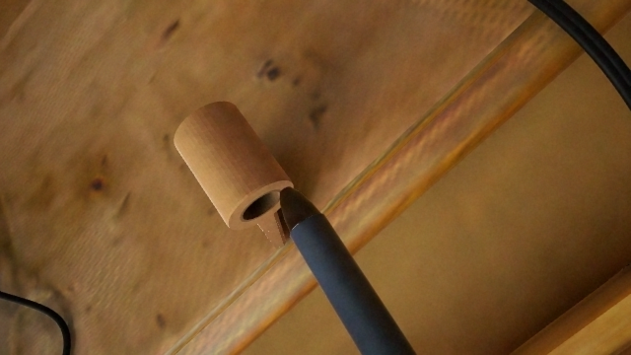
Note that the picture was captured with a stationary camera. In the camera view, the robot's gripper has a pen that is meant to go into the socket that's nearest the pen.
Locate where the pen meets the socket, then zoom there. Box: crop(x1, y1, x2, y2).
crop(180, 110, 370, 300)
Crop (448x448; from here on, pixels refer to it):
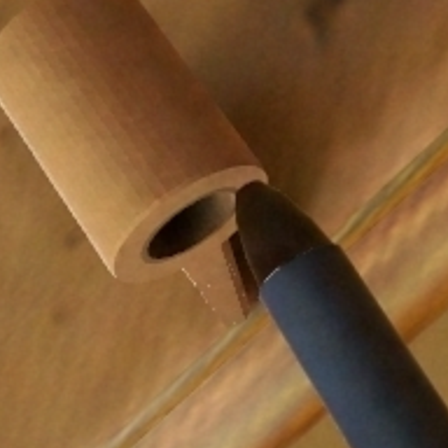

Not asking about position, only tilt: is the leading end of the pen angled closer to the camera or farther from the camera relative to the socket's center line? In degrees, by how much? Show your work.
If it were straight, the pen would be seen about 68° from end-on
It's seen about 59° from end-on
Its back end leans 68 - 59 = 9° closer to the camera, so its leading end points farther from the camera
Answer: 9 degrees farther

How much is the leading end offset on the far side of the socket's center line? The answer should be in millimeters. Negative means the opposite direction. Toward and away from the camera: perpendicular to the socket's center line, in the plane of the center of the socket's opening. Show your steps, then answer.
Leading end at [247, 187], socket at [192, 225]
Gap along the axis ≈ 2.4 mm
Pushed straight in, it lands at [235, 171]
Its miss has a component of 19.2 px closer to the camera
Scale that way ≈ 3.37 px/mm
Offset = 19.2 / 3.37 = 5.7 mm
Answer: -5.7

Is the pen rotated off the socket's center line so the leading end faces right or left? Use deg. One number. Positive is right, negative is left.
4

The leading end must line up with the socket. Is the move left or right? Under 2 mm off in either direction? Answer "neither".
left

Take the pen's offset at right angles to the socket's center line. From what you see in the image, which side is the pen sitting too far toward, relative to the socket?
The right

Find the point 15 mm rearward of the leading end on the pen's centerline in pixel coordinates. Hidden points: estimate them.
[312, 291]

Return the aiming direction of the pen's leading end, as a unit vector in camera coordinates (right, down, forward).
[-0.49, -0.71, 0.51]

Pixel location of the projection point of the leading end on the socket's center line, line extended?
[203, 241]

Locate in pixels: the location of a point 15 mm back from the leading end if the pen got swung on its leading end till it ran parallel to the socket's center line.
[324, 293]
